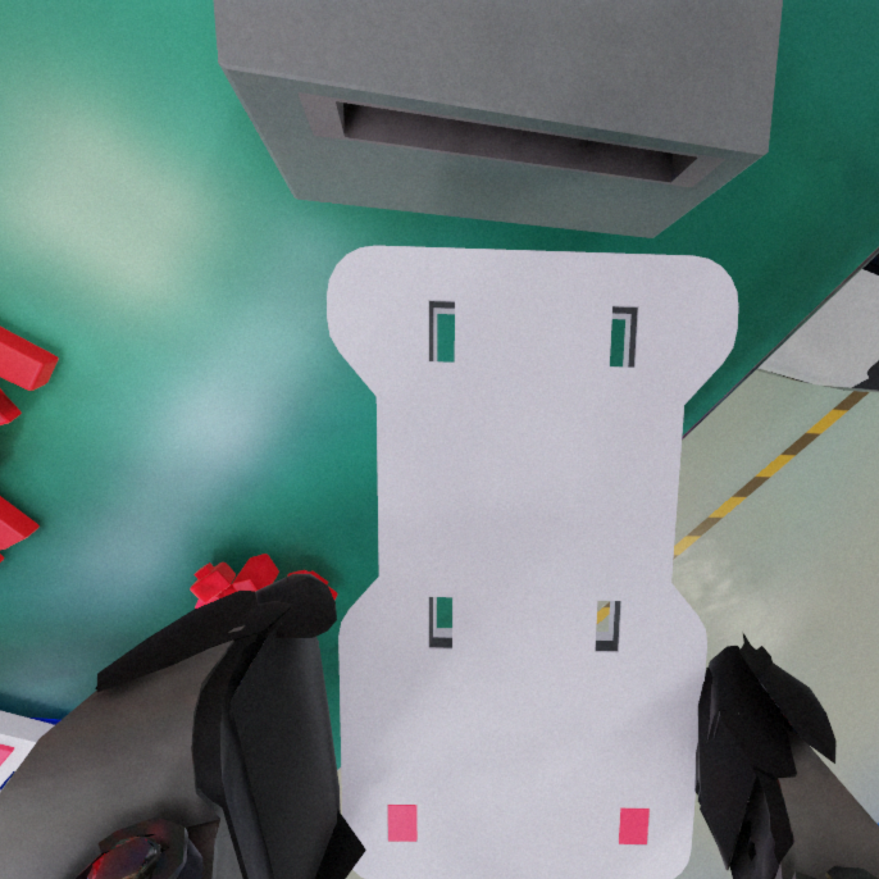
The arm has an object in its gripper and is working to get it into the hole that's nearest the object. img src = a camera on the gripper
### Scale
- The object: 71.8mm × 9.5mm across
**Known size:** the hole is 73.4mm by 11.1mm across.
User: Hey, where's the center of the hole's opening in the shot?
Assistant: [526, 147]
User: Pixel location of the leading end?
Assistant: [534, 260]
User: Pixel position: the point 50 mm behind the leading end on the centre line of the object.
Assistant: [526, 530]
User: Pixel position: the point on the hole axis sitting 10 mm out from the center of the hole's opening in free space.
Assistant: [525, 199]
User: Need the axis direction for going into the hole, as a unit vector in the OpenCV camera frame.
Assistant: [0.02, -0.99, -0.16]
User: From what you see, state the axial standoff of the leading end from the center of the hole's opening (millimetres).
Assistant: 28 mm
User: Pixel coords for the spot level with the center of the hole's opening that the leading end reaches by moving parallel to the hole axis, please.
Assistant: [538, 88]
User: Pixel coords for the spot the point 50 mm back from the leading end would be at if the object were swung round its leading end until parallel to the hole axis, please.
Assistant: [528, 529]
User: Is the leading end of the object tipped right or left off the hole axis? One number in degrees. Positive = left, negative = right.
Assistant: 0
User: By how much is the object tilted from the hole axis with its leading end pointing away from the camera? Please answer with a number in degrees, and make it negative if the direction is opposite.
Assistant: +2
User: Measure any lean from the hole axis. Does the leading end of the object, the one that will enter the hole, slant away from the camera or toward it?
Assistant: away
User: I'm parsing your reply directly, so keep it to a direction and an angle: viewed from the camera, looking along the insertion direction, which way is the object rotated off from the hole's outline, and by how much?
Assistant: counterclockwise 12°
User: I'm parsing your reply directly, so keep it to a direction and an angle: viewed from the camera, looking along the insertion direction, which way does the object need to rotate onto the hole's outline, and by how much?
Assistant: clockwise 12°
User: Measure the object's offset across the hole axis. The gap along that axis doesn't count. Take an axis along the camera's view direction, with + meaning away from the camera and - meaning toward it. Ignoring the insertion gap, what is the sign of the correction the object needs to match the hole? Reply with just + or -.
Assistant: +
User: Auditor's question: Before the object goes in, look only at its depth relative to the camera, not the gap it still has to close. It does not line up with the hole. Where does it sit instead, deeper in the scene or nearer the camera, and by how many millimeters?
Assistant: Nearer the camera, 17 mm
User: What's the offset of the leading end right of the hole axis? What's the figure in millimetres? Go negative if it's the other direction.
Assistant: +2
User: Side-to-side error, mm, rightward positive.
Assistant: 2 mm
